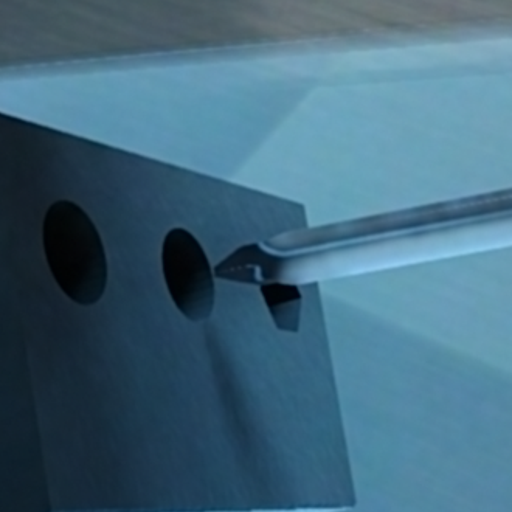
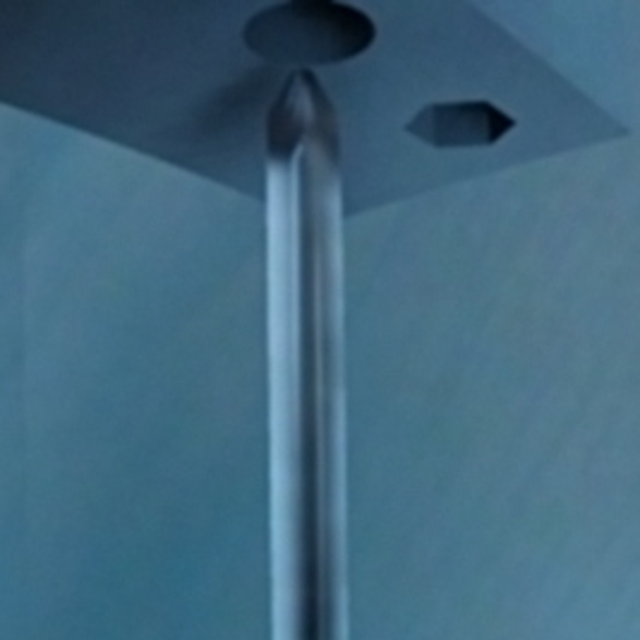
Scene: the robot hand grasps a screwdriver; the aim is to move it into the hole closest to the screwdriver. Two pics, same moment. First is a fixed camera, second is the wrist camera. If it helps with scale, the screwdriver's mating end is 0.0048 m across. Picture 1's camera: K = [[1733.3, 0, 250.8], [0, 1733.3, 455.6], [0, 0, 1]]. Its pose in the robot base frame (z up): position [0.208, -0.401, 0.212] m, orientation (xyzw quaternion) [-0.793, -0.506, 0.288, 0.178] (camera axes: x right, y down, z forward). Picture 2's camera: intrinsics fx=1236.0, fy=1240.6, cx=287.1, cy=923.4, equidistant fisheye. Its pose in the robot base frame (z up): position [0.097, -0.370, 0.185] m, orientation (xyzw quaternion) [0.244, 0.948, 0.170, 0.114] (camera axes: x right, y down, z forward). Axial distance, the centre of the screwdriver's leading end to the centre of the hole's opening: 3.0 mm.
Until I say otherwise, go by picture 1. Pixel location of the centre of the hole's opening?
[188, 275]
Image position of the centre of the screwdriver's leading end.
[215, 272]
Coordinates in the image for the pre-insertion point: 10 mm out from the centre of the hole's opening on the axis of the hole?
[281, 248]
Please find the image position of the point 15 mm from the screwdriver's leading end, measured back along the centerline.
[365, 244]
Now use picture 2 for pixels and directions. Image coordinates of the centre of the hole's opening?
[309, 34]
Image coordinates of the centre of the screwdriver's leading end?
[302, 69]
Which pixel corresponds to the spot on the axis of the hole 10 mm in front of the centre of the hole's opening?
[313, 153]
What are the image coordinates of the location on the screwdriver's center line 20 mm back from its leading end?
[306, 336]
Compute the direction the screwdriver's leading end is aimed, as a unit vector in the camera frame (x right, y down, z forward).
[-0.01, -0.97, -0.23]
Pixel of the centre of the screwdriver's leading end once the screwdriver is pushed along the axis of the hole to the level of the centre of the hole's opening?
[300, 35]
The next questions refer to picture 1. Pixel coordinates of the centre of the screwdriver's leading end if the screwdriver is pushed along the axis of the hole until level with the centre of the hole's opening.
[188, 280]
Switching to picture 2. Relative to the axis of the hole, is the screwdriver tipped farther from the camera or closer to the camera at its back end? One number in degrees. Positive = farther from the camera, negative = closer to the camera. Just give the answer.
+5
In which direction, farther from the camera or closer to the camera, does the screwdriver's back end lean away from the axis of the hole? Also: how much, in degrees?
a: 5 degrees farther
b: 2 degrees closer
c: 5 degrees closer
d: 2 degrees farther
a
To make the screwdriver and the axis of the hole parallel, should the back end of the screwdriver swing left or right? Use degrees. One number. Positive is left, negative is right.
-1
